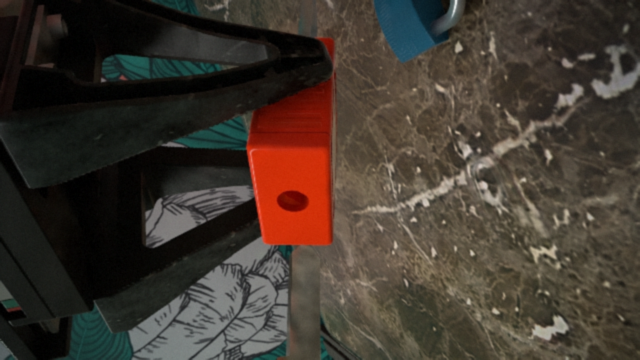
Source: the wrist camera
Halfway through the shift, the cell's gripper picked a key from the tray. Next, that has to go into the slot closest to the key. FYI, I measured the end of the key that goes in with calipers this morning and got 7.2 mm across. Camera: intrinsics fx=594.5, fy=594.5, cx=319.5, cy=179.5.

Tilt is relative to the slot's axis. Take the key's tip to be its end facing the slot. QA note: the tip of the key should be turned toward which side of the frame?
Right
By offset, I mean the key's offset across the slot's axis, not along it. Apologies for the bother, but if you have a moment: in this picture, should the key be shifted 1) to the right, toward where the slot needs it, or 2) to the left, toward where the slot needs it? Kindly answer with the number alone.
2
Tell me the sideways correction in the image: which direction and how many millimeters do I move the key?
Left, 4 mm
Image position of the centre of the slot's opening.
(292, 201)
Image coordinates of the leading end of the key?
(304, 247)
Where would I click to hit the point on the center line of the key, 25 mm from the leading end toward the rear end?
(303, 343)
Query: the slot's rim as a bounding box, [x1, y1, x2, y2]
[276, 190, 309, 211]
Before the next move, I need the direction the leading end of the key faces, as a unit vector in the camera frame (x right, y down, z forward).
[0.00, -0.75, 0.66]
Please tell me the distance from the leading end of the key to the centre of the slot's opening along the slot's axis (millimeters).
14 mm
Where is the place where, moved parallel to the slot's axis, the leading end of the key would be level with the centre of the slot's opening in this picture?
(308, 202)
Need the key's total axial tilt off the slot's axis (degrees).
3°
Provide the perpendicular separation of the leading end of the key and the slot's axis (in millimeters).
4 mm
